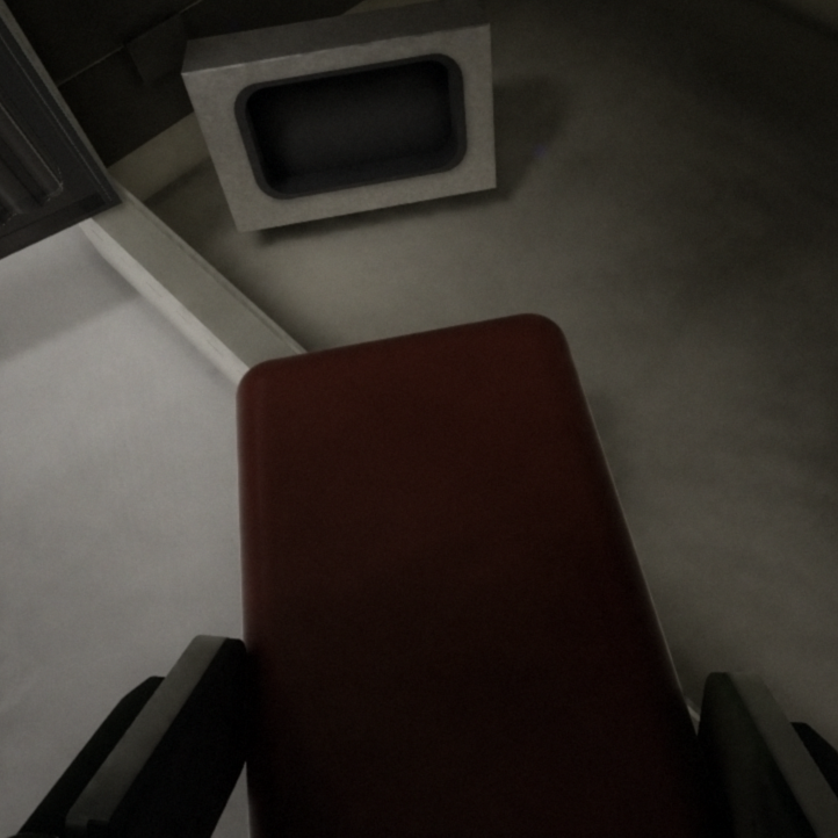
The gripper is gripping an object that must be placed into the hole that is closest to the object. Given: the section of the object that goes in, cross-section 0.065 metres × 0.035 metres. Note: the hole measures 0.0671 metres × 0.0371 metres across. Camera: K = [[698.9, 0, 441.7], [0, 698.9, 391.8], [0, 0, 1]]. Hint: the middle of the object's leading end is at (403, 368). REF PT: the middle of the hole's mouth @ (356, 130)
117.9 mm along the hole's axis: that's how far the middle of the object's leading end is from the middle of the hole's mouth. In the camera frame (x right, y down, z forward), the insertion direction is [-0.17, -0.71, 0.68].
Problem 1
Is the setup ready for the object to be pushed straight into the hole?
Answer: No. Swing the object's tail end 13 degrees toward the viewer, pivoting on its leading end. Move the object 5 mm away from the viewer. Then slide it straight in.
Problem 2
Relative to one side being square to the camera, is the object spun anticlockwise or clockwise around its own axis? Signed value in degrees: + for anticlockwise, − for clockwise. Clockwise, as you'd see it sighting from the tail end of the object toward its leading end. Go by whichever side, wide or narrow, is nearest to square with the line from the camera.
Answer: 1
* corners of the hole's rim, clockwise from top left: (237, 92), (451, 56), (460, 164), (270, 198)
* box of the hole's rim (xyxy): [237, 56, 460, 198]
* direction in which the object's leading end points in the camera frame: [-0.17, -0.85, 0.50]
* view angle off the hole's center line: 26 degrees
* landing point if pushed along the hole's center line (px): (353, 117)
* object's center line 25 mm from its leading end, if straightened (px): (421, 461)
